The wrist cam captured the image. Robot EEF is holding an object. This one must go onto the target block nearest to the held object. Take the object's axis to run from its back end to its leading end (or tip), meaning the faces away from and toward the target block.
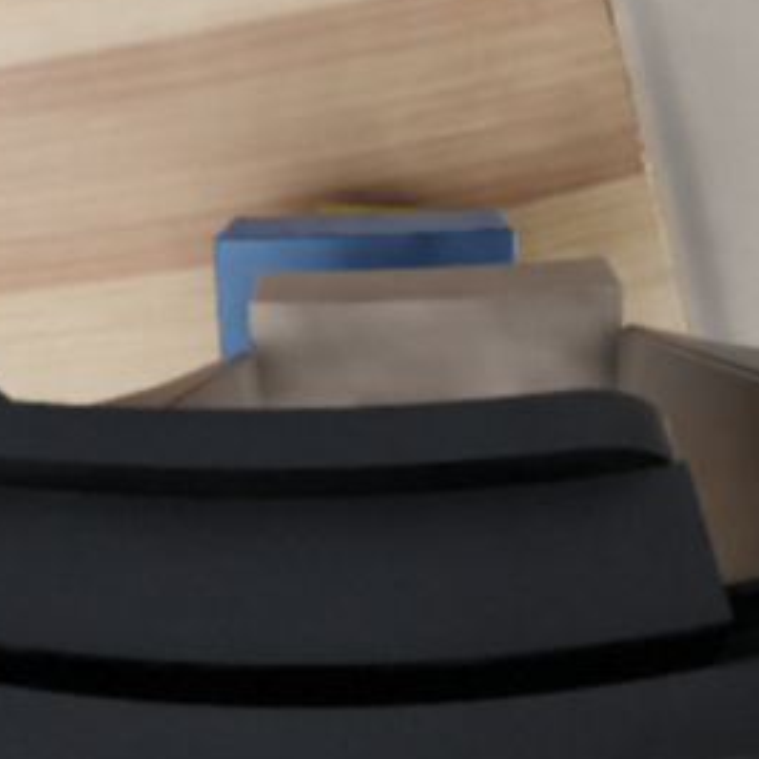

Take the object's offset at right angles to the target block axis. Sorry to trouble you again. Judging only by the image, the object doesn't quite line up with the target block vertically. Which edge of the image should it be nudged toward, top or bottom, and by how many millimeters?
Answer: Top, 1.3 mm
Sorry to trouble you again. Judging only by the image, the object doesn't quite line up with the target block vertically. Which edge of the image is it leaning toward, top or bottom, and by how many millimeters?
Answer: Bottom, 1.3 mm
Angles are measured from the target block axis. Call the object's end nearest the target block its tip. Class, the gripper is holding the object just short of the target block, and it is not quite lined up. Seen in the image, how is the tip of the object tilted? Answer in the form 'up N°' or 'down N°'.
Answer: up 8.7°
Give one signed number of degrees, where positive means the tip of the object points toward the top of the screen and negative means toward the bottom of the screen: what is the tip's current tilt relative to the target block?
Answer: 8.7
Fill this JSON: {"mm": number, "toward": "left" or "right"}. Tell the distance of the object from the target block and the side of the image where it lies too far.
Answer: {"mm": 12.1, "toward": "right"}
